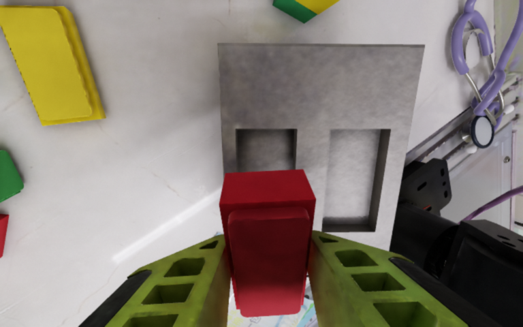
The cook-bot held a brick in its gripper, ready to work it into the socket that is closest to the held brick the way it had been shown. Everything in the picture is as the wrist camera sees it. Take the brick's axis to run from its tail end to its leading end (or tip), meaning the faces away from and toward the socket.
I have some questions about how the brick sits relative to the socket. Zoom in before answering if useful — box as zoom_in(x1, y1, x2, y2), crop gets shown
zoom_in(100, 17, 410, 327)
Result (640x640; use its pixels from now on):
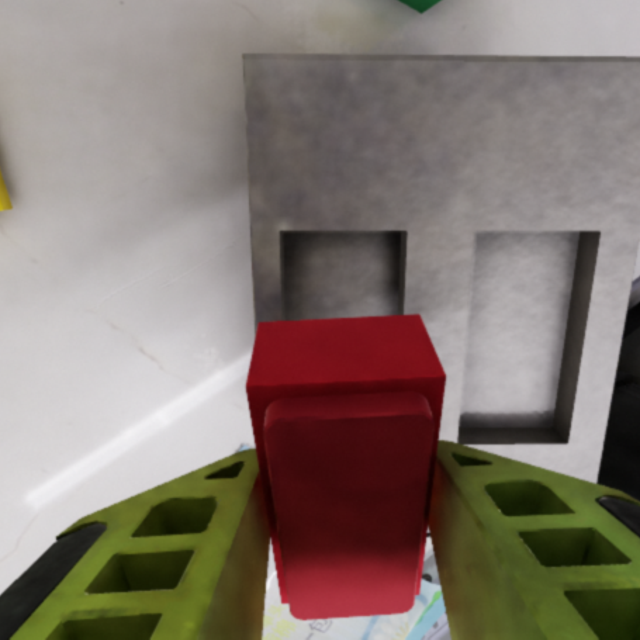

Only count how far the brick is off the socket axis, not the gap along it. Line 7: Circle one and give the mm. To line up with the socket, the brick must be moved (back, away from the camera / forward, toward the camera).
Forward, toward the camera, 10 mm

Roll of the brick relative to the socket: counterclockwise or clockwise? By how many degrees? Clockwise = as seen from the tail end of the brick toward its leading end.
counterclockwise, 2 degrees

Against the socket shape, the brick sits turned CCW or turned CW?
CCW

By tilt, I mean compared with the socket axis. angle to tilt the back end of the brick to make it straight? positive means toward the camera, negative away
+15°

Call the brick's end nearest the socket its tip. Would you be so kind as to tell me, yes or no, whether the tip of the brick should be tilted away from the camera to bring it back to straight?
Yes

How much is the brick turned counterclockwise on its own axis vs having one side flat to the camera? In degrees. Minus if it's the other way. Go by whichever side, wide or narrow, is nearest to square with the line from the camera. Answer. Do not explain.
-2

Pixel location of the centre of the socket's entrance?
[342, 344]

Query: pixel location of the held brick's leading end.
[342, 435]

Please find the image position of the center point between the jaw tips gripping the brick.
[344, 457]

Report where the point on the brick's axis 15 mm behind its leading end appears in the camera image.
[347, 492]

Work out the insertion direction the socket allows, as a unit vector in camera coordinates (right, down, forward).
[-0.02, -0.25, 0.97]

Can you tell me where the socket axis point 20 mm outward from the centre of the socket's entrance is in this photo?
[345, 371]

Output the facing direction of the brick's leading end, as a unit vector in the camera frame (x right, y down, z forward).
[-0.05, -0.49, 0.87]

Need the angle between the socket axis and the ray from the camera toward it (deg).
20 degrees

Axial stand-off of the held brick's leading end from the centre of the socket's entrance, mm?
34 mm
